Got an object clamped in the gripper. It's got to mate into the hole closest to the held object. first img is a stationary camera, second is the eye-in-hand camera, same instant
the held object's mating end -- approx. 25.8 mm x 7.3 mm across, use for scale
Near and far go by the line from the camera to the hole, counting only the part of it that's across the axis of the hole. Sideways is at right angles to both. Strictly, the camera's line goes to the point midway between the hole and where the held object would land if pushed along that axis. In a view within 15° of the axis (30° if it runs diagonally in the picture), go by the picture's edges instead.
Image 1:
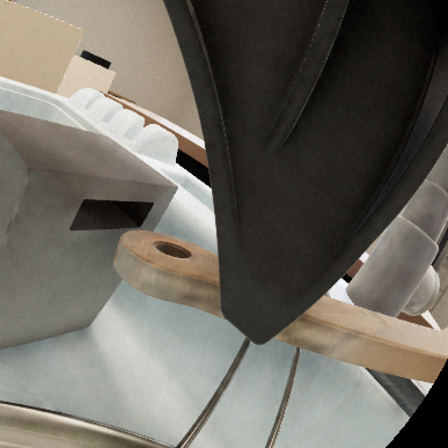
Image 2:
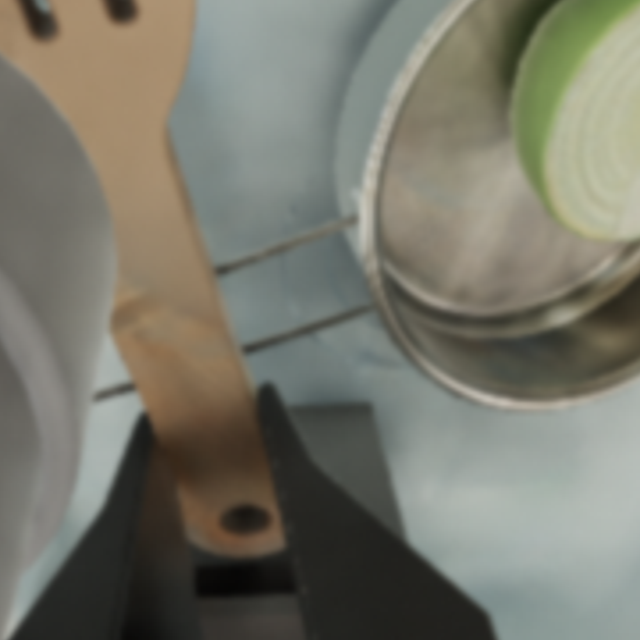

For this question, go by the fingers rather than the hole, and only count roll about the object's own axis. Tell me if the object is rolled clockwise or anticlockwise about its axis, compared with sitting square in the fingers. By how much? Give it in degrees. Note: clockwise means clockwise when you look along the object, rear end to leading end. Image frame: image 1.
3 degrees clockwise
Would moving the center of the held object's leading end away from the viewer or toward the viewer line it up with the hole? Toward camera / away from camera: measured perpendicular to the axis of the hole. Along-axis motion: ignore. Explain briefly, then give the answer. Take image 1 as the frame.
Image 1: leading end at (123, 243), hole at (116, 215)
Image 2: leading end at (260, 541), hole at (265, 579)
Let g be the gap along the axis, d the offset away from image 1's camera, and s the offset to the right in image 1
s ≈ -3.9 mm
In image 1 it looks 6.4 mm out along the axis: 0.84 g + 0.55 d + 0.02 s = 6.4
In image 2 it looks -1.1 mm across the axis (right is positive): -0.9 d - 0.43 s = -1.1
Solving: g = 5.7 mm, d = 3.1 mm
So: Toward
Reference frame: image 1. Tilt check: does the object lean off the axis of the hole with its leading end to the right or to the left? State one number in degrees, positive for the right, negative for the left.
-20
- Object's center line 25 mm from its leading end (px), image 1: (211, 281)
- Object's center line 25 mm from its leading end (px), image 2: (230, 468)
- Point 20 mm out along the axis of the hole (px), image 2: (266, 501)
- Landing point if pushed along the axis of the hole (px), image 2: (260, 562)
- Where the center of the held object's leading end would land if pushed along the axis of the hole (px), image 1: (110, 229)
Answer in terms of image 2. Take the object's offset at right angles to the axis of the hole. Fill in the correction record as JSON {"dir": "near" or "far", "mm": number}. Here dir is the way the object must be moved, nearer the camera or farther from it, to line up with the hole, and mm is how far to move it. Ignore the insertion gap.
{"dir": "near", "mm": 4.8}
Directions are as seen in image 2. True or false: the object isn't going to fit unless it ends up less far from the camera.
True
